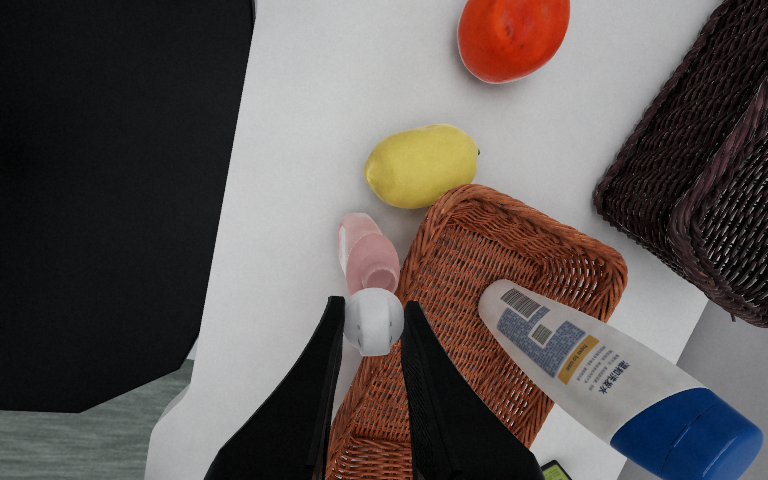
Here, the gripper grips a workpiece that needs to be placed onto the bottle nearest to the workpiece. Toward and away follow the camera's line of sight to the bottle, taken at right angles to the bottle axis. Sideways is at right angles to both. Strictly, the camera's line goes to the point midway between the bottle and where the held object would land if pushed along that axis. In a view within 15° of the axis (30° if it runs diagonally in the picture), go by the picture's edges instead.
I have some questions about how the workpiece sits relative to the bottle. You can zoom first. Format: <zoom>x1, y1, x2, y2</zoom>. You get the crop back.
<zoom>310, 230, 420, 340</zoom>
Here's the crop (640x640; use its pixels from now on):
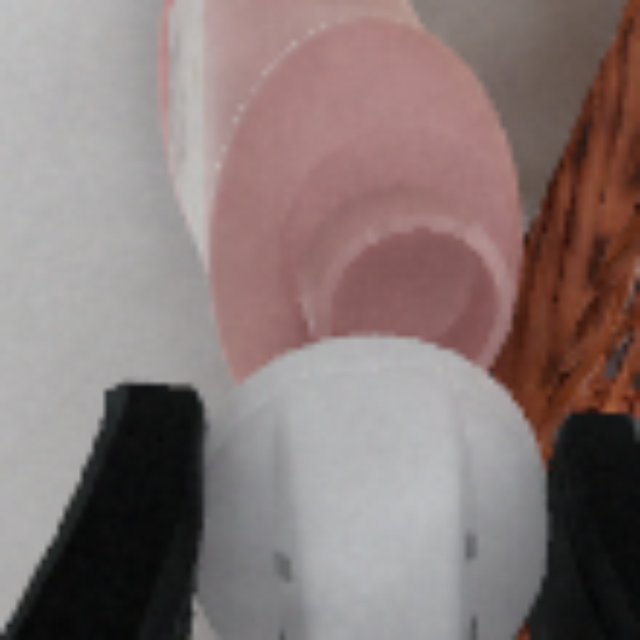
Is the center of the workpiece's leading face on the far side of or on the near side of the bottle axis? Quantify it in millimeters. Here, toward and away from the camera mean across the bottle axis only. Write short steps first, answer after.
Leading end at (364, 496), bottle at (414, 311)
Gap along the axis ≈ 25.3 mm
Pushed straight on, it lands at (314, 364)
Its miss has a component of 5.3 px to the far side
Scale that way ≈ 9.86 px/mm
Offset = 5.3 / 9.86 = 0.5 mm
Answer: Far side, 0.5 mm
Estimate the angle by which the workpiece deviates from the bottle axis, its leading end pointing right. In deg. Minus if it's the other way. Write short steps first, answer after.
Leading end at (364, 496)
10 mm back along its center line: (374, 566)
If it were straight, that would be at (389, 562)
The difference has a component of 15.9 px left
At about 13.87 px/mm, that's 15.9 / 13.87 = 1.1 mm
Its tail end leans asin(1.1 / 10) = 6° that way, so its leading end points right
Answer: 6
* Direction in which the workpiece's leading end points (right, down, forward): [-0.10, -0.27, 0.96]
